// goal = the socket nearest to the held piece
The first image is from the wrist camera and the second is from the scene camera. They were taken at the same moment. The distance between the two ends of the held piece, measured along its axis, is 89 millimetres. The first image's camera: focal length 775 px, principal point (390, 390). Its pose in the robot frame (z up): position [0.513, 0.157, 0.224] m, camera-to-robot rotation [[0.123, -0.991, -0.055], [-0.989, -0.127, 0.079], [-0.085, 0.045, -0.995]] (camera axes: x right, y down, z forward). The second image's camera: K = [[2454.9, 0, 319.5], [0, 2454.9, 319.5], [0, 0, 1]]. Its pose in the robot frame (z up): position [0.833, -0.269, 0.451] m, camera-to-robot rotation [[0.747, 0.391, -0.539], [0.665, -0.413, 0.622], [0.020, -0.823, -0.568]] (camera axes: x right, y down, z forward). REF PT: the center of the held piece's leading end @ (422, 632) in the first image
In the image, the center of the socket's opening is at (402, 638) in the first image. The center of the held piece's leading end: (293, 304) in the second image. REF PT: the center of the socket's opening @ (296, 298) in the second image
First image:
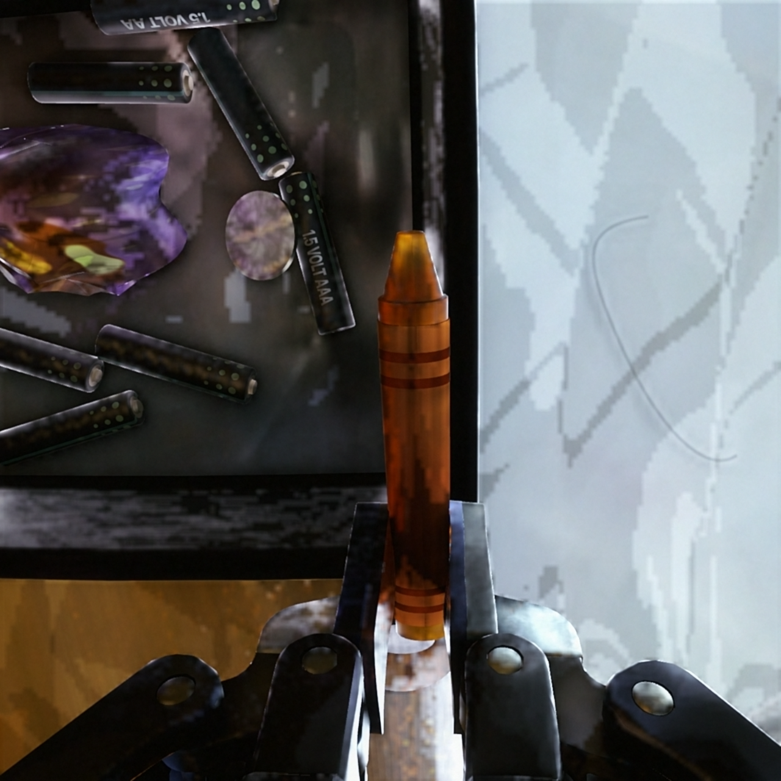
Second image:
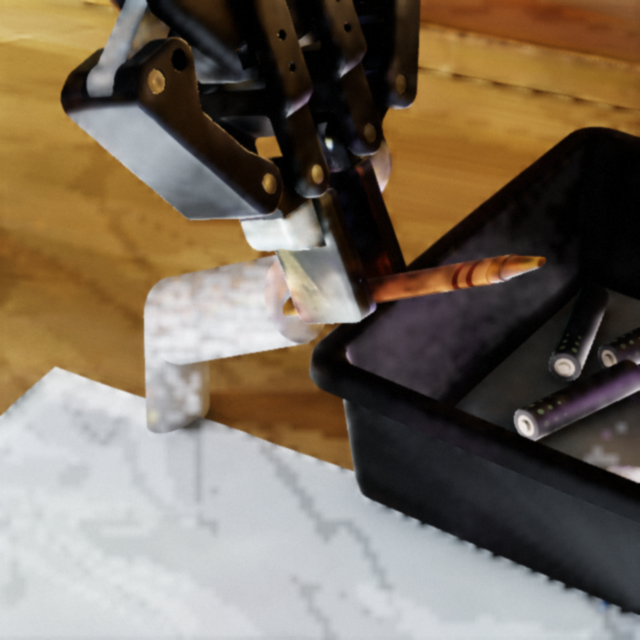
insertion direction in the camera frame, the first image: [0.04, 0.84, 0.54]
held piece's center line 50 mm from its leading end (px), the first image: (416, 441)
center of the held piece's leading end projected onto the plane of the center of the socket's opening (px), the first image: (422, 638)
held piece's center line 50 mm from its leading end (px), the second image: (427, 281)
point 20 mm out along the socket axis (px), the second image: (348, 288)
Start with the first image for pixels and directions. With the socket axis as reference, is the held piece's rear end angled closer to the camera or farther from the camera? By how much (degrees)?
farther, 1°
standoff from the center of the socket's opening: 2.0 mm
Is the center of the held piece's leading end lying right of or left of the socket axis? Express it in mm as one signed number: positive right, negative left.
4.3
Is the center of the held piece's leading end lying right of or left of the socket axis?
right
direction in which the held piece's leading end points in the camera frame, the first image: [0.04, 0.84, 0.53]
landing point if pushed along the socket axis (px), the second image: (288, 305)
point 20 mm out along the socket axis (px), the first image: (398, 572)
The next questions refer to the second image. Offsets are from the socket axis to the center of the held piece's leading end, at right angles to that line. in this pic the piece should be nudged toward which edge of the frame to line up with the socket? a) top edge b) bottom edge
a
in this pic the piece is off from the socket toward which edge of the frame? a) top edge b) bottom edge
b
